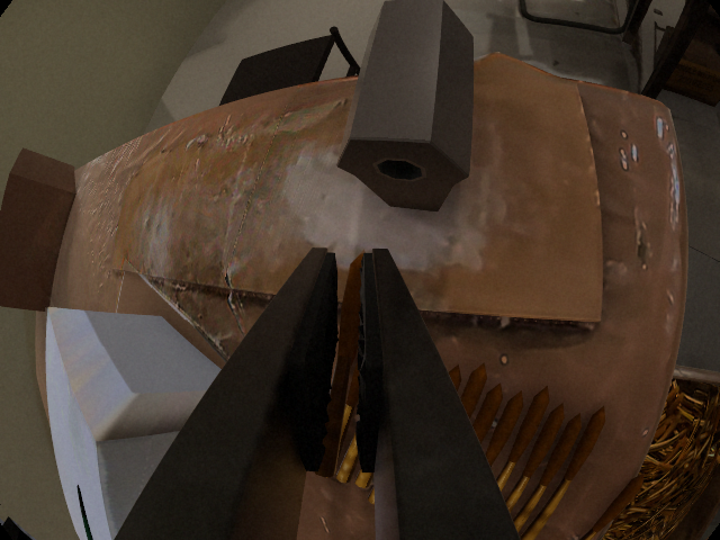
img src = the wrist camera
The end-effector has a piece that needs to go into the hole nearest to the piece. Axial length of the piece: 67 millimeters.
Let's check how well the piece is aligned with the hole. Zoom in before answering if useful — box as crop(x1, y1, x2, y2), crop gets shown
crop(310, 120, 550, 360)
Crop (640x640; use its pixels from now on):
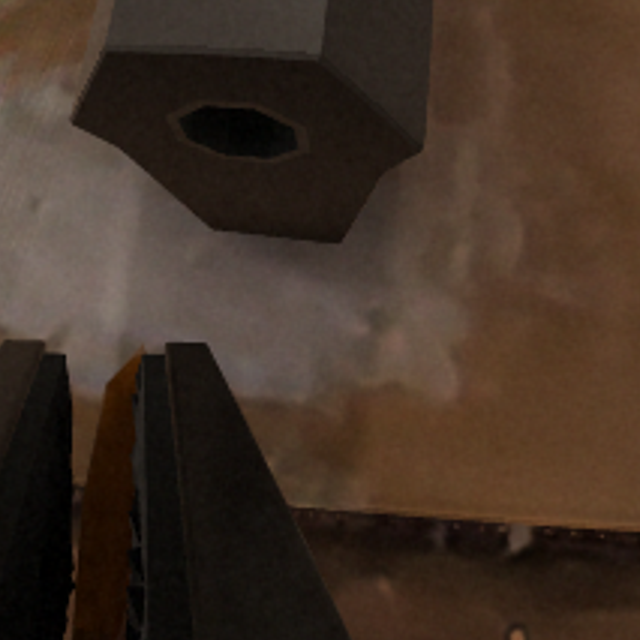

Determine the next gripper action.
Tilt the piece's tail end 4° to the far side, pivoting on its leading end. Move the piece 0.006 m right and 0.008 m to the near side. Then push it straight in.
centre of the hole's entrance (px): [238, 133]
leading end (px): [142, 343]
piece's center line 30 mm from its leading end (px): [92, 628]
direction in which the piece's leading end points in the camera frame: [0.17, -0.97, 0.14]
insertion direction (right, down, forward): [0.18, -0.98, 0.07]
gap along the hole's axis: 0.022 m
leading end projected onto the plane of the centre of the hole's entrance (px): [178, 153]
